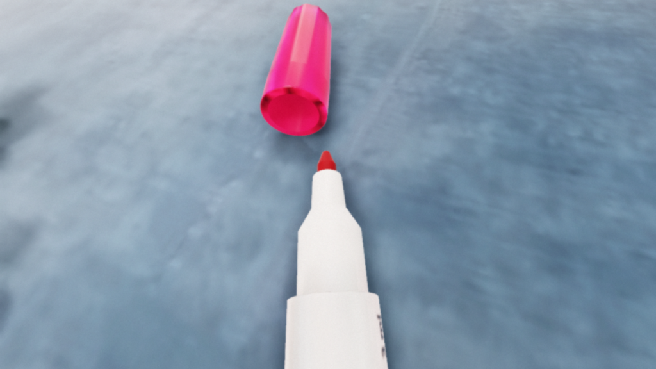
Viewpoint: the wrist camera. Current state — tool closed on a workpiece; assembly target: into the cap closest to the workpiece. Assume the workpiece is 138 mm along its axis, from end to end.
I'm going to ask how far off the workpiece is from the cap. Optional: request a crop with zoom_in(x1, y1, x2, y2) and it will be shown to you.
zoom_in(180, 70, 420, 310)
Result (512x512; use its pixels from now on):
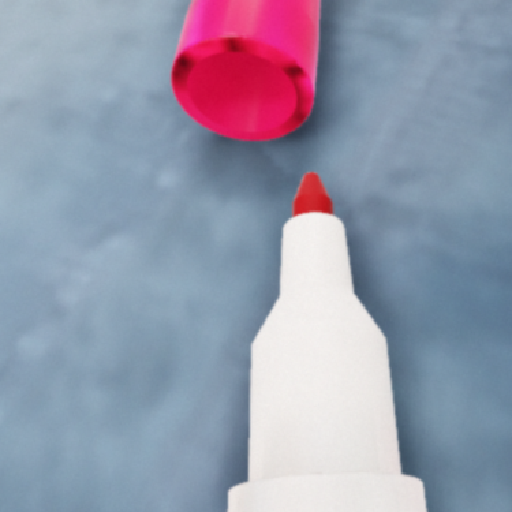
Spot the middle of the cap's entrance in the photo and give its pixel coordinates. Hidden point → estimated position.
[242, 95]
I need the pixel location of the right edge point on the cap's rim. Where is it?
[296, 103]
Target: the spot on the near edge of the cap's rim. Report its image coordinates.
[244, 52]
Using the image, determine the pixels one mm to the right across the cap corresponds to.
8.6
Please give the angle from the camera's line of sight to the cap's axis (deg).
46°
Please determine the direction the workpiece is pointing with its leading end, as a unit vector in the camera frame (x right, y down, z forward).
[-0.04, -0.85, 0.52]
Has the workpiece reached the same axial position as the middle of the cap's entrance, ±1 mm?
No
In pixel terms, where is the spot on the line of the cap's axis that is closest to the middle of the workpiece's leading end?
[230, 161]
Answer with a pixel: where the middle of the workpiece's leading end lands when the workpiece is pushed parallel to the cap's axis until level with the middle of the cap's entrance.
[316, 109]
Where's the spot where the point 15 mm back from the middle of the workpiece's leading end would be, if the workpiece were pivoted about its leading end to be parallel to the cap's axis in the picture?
[300, 299]
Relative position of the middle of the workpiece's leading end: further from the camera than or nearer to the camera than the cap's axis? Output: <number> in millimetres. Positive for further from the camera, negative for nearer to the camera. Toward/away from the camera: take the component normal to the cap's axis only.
0
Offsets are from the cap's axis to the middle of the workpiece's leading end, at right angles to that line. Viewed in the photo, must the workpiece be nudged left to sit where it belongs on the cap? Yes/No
Yes
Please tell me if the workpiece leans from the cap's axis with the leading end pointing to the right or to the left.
Left
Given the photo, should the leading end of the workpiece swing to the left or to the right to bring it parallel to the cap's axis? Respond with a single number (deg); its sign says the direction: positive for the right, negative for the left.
6
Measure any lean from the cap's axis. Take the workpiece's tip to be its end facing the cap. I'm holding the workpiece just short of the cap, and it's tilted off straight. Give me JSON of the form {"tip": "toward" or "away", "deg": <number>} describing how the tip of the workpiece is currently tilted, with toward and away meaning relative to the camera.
{"tip": "away", "deg": 2}
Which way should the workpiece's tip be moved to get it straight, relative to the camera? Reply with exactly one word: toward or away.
toward
